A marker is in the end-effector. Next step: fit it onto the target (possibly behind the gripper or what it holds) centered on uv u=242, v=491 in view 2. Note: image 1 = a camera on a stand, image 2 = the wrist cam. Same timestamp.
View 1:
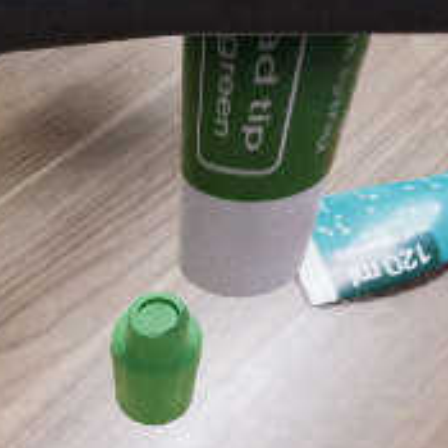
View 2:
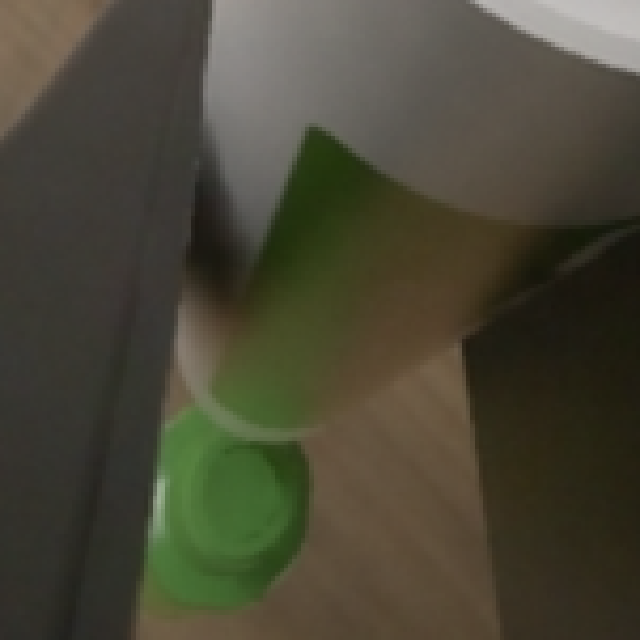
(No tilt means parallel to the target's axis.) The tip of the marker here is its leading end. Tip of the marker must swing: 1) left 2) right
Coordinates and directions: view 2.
1

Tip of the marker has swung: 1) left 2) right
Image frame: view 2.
2

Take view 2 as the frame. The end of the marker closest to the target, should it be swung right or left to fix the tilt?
It should be swung left.

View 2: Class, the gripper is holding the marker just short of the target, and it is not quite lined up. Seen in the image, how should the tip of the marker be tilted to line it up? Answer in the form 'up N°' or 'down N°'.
down 3.0°

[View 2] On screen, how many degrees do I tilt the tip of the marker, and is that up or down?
3.0°, down

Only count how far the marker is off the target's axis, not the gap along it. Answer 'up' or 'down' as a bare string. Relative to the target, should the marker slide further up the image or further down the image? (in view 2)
down
